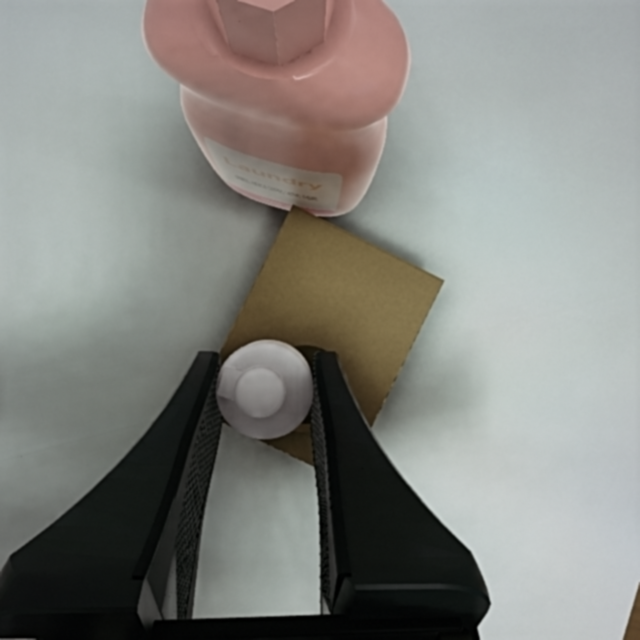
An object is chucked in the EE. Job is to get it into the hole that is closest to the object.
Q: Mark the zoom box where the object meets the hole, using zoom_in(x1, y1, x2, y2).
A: zoom_in(70, 250, 370, 550)
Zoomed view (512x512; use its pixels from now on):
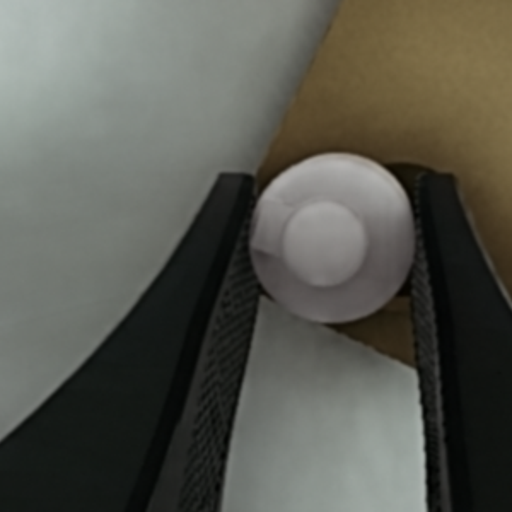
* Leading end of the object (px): [338, 228]
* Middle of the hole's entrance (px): [401, 236]
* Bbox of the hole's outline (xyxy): [326, 162, 474, 310]
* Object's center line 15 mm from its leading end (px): [331, 241]
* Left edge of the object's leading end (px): [262, 228]
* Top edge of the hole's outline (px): [400, 162]
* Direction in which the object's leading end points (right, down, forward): [-0.03, 0.00, 1.00]
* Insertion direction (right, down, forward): [-0.03, -0.02, 1.00]
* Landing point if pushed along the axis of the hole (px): [343, 220]
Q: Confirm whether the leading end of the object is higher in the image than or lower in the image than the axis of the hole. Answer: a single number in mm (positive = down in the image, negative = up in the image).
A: -3
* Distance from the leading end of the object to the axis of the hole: 11 mm
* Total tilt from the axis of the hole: 1°
